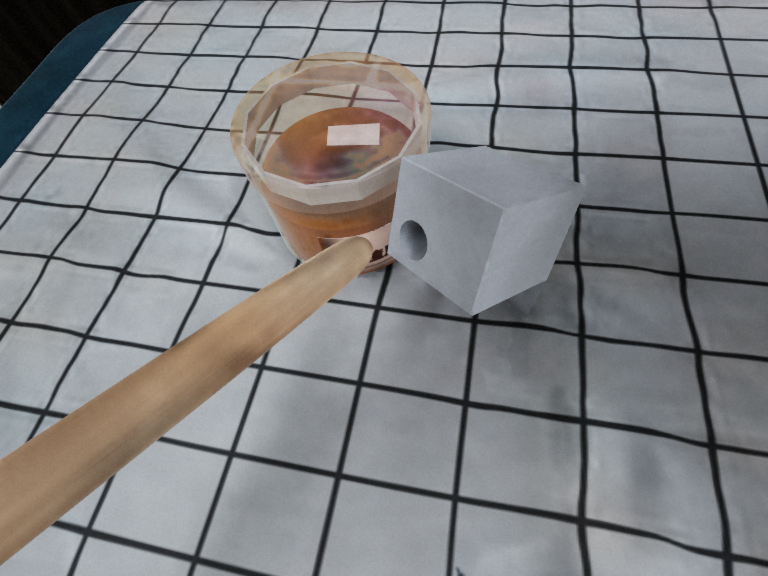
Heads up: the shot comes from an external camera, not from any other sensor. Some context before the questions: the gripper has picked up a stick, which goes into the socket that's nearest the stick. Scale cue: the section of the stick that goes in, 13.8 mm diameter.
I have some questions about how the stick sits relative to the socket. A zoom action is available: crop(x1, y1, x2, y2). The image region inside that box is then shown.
crop(230, 100, 500, 370)
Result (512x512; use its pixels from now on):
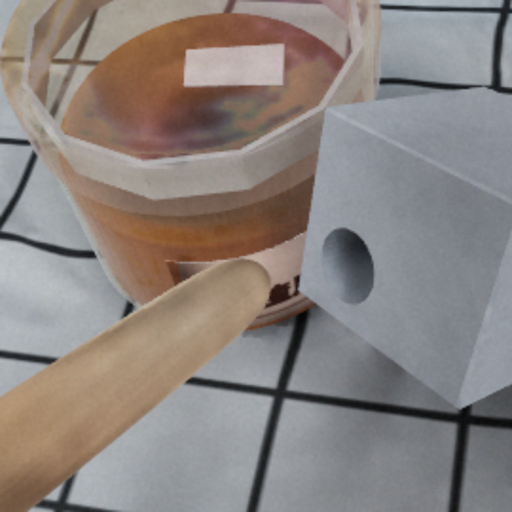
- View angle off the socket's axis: 50 degrees
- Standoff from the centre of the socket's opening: 18.7 mm
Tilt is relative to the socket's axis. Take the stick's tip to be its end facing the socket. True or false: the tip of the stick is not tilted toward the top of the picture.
False
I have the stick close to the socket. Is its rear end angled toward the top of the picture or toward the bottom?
Bottom
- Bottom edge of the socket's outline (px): (357, 304)
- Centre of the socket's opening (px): (346, 266)
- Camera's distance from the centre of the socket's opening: 14.7 cm
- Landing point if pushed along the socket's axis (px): (335, 254)
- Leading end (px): (257, 276)
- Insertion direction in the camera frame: [0.78, -0.28, 0.57]
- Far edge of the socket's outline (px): (323, 272)
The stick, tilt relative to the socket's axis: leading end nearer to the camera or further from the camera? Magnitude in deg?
Further, 7 degrees
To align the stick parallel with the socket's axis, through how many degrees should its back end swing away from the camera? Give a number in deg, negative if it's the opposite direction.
7
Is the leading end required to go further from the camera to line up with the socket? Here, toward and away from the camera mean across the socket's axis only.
No
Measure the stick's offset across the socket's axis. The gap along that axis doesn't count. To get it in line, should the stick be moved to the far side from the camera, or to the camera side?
To the camera side, 2.2 mm.
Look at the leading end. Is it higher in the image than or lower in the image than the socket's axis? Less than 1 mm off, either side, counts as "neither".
Higher
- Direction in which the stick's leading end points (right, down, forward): [0.60, -0.52, 0.61]
